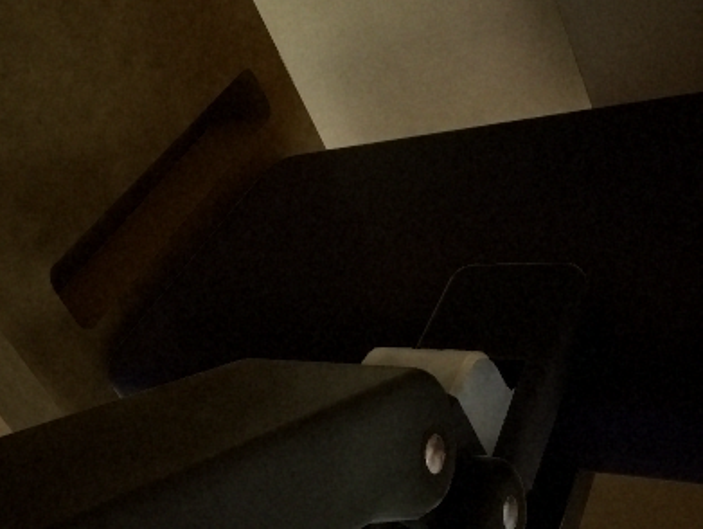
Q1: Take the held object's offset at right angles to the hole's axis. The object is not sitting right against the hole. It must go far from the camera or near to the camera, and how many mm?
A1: Near to the camera, by 3.7 mm.

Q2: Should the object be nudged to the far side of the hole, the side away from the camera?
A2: No

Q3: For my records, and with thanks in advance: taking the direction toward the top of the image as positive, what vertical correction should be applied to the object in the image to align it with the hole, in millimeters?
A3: +21.7 mm
